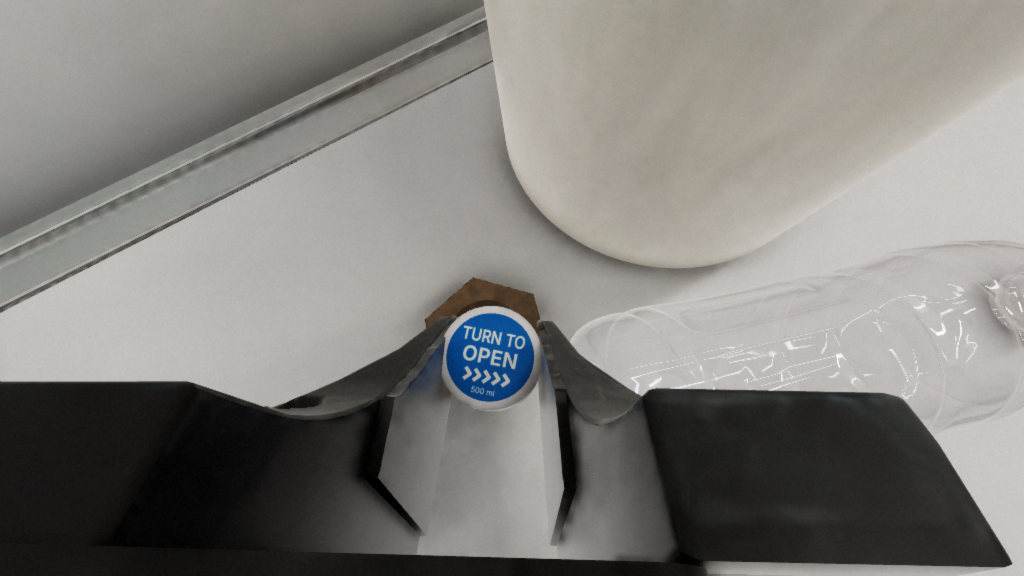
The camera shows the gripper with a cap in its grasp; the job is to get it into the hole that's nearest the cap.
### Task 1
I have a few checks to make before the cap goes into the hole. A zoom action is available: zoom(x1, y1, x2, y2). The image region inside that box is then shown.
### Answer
zoom(360, 270, 630, 540)
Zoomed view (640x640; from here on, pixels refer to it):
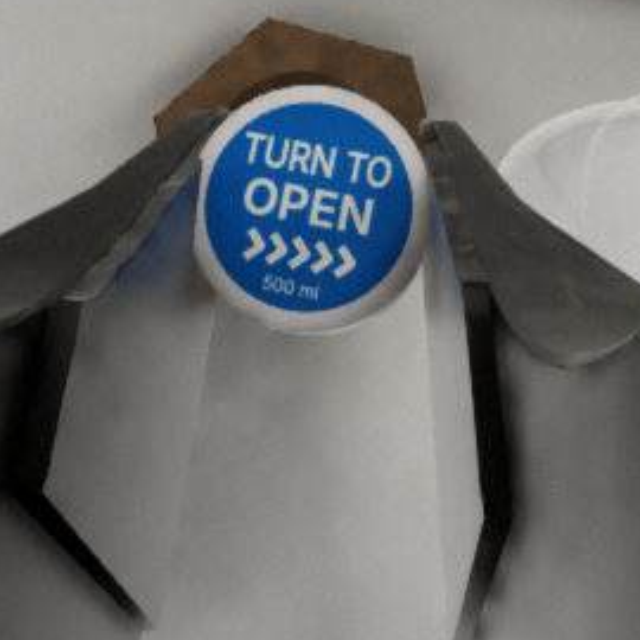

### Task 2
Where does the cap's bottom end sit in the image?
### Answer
(318, 219)

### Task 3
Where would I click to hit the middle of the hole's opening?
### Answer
(299, 159)

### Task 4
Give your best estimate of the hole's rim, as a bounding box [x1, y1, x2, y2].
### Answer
[207, 71, 391, 252]

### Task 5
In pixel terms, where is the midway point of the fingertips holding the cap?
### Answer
(321, 107)

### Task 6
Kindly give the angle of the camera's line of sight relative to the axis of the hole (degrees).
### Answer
13

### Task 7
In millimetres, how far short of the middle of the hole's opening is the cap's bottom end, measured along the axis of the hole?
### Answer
Unclear when looking along the axis: about 30 to 49 mm. A look from the side would settle it.

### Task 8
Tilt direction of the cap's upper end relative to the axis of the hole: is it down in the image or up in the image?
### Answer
down

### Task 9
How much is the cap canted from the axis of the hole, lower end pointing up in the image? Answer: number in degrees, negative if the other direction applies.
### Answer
+3

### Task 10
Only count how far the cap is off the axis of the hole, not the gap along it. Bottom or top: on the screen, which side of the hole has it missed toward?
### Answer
bottom

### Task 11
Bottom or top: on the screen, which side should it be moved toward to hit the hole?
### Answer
top
